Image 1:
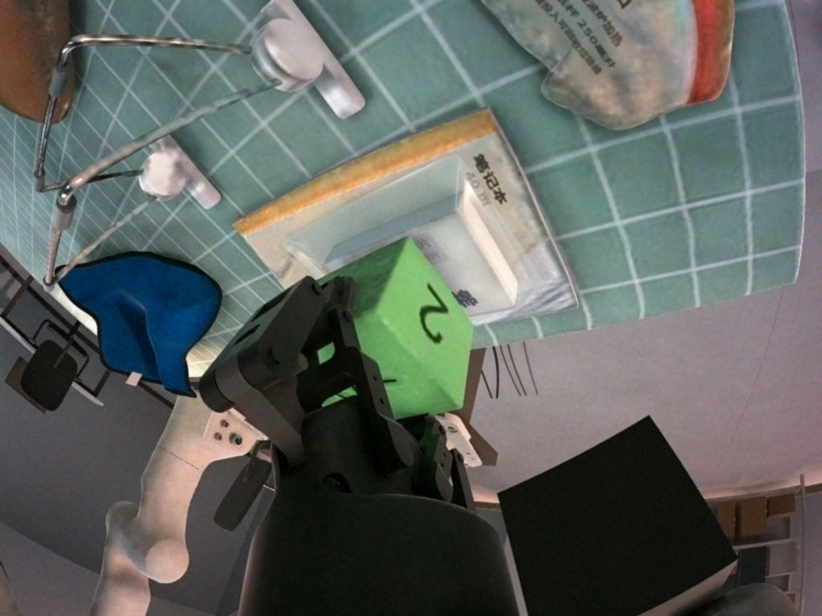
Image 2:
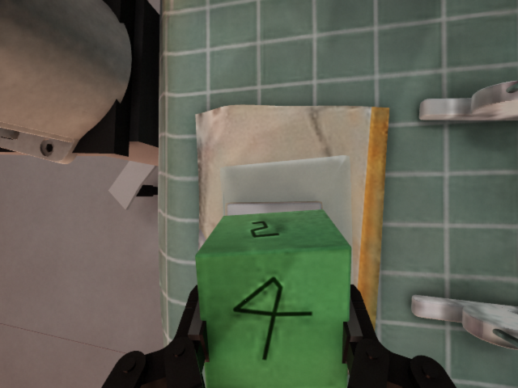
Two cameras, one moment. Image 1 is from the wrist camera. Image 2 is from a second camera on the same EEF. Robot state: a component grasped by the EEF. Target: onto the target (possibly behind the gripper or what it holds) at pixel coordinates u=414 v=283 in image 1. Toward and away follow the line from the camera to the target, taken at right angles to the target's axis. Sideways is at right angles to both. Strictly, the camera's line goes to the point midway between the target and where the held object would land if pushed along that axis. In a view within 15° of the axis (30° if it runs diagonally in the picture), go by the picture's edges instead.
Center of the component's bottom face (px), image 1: (391, 302)
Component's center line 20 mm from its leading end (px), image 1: (383, 323)
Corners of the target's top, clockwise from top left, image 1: (313, 262), (458, 202), (527, 307), (386, 335)
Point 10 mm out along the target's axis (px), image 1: (410, 295)
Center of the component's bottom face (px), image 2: (273, 262)
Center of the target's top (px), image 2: (273, 271)
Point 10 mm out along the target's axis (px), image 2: (271, 275)
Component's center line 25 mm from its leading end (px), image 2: (273, 281)
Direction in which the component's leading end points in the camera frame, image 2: [0.06, -0.19, 0.98]
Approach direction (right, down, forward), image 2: [0.21, 0.01, 0.98]
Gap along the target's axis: 15.0 mm
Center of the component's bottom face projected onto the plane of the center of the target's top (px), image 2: (277, 257)
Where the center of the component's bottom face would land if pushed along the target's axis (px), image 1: (399, 283)
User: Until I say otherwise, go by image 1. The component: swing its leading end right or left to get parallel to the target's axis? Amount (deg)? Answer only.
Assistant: 1° right
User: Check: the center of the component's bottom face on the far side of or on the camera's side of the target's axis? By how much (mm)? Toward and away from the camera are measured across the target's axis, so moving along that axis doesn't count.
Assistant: 6.1 mm to the far side
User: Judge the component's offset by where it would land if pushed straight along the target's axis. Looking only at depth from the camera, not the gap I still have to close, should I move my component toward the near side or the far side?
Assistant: Toward the near side.
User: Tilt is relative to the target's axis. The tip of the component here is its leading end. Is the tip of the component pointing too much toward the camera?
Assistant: No
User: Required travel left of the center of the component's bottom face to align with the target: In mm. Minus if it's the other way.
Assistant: -8.7
